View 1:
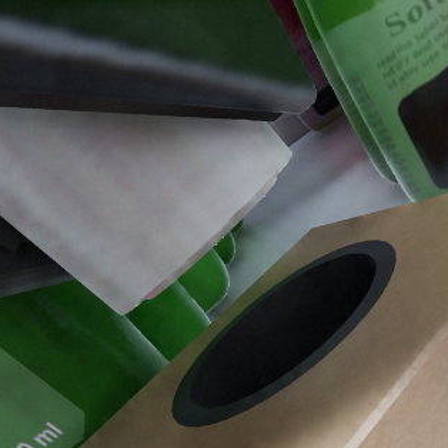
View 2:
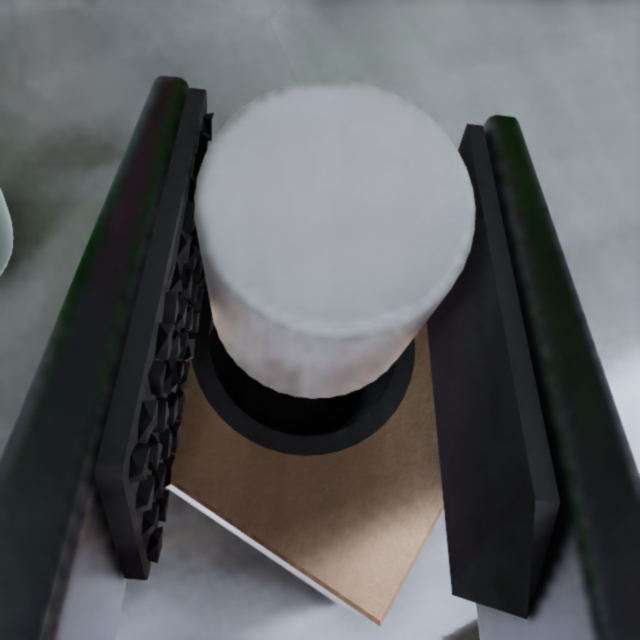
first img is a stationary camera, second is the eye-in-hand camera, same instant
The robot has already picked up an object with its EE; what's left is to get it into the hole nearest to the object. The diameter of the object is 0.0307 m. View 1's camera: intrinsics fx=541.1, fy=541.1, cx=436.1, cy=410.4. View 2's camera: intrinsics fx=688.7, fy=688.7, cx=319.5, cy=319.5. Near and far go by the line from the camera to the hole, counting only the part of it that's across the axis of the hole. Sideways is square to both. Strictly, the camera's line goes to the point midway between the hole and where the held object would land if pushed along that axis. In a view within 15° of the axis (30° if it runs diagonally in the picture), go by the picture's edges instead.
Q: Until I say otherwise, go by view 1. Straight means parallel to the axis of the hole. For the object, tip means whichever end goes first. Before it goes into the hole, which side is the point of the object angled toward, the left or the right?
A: It's angled toward the right.
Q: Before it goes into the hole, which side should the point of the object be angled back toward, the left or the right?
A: It should be angled back toward the left.
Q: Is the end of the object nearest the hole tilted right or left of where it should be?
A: right
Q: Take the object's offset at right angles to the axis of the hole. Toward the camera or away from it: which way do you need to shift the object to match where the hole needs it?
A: Toward
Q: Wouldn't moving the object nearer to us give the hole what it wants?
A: Yes
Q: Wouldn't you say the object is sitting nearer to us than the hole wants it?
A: No
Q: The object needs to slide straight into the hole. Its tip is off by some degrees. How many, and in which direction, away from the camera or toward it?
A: 4 degrees, toward the camera.
